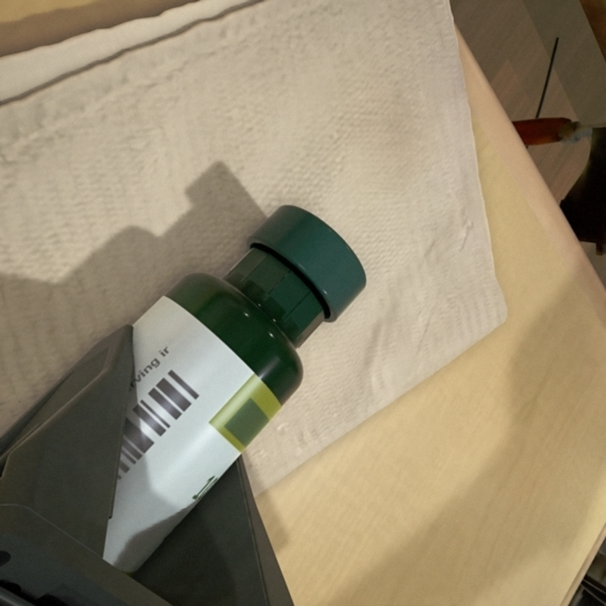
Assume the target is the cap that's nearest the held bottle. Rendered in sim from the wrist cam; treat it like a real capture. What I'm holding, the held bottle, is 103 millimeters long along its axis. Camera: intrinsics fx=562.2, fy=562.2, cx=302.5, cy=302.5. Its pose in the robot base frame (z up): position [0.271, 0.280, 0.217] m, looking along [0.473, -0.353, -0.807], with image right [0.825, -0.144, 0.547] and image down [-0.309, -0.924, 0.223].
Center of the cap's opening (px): (289, 281)
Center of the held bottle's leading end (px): (285, 285)
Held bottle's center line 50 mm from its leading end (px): (175, 401)
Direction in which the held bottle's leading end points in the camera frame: [0.66, -0.71, 0.26]
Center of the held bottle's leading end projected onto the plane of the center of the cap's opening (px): (288, 283)
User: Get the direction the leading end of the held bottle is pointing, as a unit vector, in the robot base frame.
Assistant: [0.88, 0.47, -0.01]
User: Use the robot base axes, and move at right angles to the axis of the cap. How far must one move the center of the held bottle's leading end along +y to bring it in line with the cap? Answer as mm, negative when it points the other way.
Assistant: 1.0
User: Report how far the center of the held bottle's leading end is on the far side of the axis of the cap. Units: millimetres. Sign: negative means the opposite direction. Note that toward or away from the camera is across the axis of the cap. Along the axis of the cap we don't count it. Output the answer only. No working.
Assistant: 2.3
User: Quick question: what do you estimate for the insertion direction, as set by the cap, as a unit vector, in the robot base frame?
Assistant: [0.88, 0.48, 0.00]
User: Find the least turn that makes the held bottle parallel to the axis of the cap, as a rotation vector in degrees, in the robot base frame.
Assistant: [0, 0, 1]
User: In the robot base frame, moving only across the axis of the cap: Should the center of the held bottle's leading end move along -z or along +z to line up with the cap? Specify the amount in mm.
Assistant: +z, 1.9 mm
